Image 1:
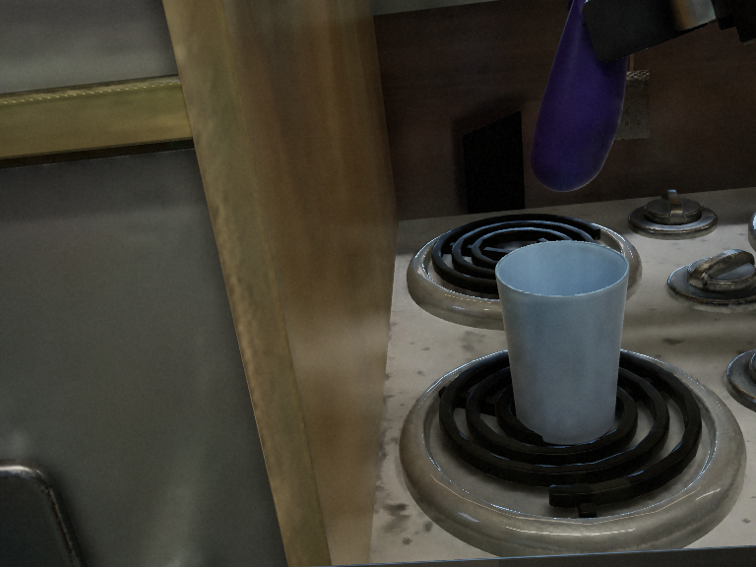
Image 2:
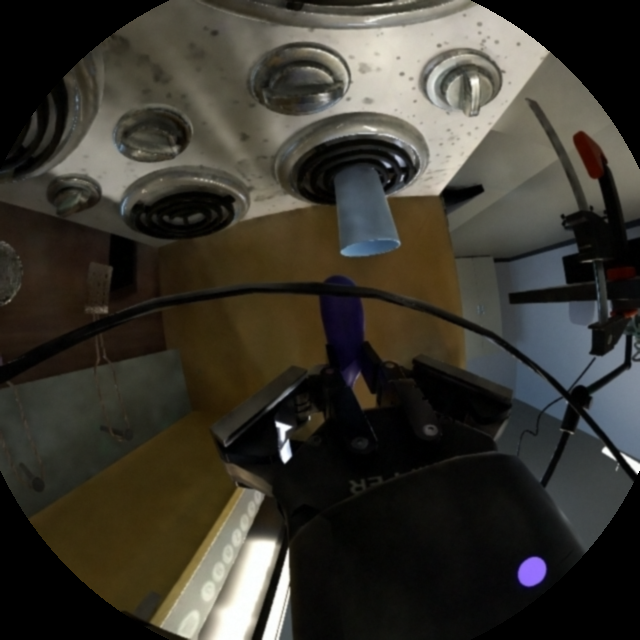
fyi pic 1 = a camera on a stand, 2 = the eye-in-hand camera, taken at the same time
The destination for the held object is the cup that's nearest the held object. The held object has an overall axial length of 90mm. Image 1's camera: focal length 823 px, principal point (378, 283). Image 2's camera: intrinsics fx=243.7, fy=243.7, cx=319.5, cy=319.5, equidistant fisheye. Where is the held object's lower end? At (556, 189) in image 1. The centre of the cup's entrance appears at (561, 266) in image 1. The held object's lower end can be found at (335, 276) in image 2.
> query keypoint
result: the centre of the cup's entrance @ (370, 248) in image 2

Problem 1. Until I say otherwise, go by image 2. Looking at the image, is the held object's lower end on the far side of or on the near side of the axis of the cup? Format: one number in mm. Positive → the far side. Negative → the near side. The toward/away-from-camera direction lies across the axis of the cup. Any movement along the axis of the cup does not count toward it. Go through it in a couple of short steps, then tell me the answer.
Image 2: leading end at (335, 276), cup at (370, 248)
Image 1: leading end at (556, 189), cup at (561, 266)
Let g be the gap along the axis, d the offset away from image 2's camera, and s the offset to the right in image 2
s ≈ -30.4 mm
In image 2 it looks 16.6 mm out along the axis: 0.97 g + 0.23 d + 0.02 s = 16.6
In image 1 it looks -1.0 mm across the axis (right is positive): -0.98 d + 0.21 s = -1.0
Solving: g = 19.0 mm, d = -5.5 mm
Answer: -5.5

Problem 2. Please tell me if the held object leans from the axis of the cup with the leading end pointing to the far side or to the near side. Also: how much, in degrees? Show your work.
If it were straight, the held object would be seen about 82° from end-on
It's seen about 67° from end-on
Its back end leans 82 - 67 = 15° to the near side, so its leading end points to the far side
Answer: Far side, 15°

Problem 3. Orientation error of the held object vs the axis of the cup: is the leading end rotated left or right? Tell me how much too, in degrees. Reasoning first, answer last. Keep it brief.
Leading end at (335, 276)
50 mm back along its center line: (345, 340)
If it were straight, that would be at (344, 341)
The difference has a component of 2.8 px right
At about 1.35 px/mm, that's 2.8 / 1.35 = 2.1 mm
Its back end leans asin(2.1 / 50) = 2° that way, so its leading end points left
Answer: Left, 2°

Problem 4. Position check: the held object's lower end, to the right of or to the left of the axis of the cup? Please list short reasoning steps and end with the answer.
Leading end at (335, 276), cup at (370, 248)
Gap along the axis ≈ 19.0 mm
Pushed straight in, it lands at (332, 252)
Its miss has a component of 38.8 px left
Scale that way ≈ 1.28 px/mm
Offset = 38.8 / 1.28 = 30.3 mm
Answer: Left
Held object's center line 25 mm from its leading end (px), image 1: (571, 127)
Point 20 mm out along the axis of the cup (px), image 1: (559, 215)
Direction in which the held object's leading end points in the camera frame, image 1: [-0.13, 0.88, 0.46]
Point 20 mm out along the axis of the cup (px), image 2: (374, 273)
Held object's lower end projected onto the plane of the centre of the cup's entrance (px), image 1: (557, 234)
